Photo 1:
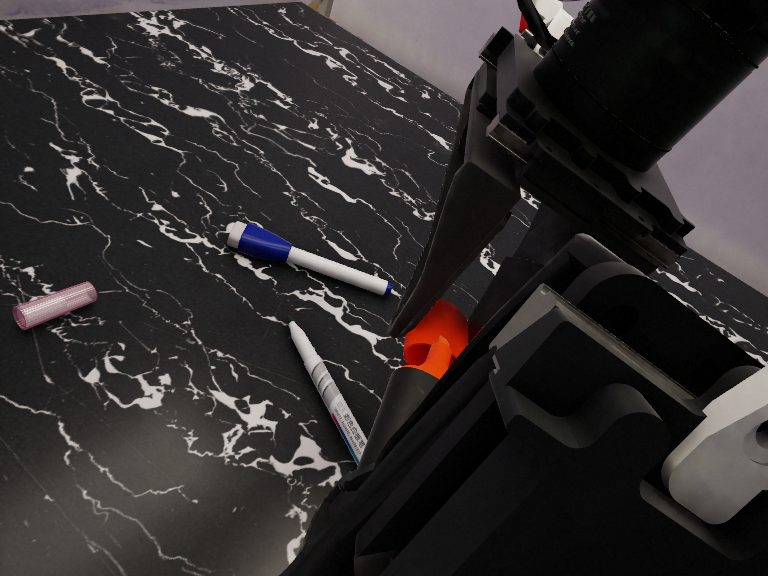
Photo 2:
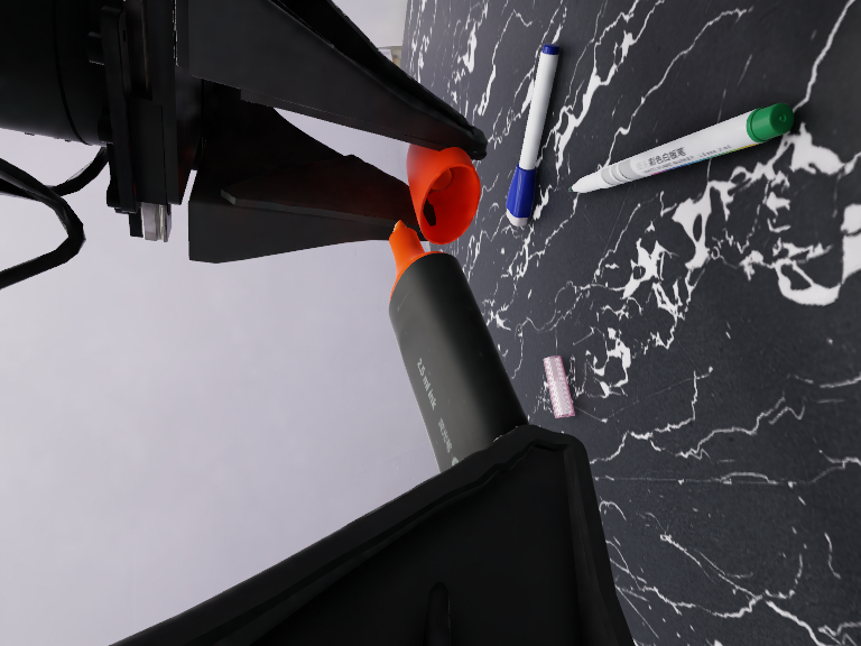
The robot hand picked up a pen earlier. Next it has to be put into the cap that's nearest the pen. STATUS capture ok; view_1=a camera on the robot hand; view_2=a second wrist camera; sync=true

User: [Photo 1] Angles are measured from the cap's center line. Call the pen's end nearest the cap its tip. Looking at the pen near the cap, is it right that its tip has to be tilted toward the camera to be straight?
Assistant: No
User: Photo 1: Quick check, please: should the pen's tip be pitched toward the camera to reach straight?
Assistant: No
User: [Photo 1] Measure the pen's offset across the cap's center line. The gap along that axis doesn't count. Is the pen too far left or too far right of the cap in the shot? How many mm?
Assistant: Right, 3 mm
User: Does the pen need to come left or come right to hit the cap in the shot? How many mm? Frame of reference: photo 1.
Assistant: Left, 3 mm
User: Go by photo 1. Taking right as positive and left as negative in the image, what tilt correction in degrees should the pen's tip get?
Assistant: -8.4°
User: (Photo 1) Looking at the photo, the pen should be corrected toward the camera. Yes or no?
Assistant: No
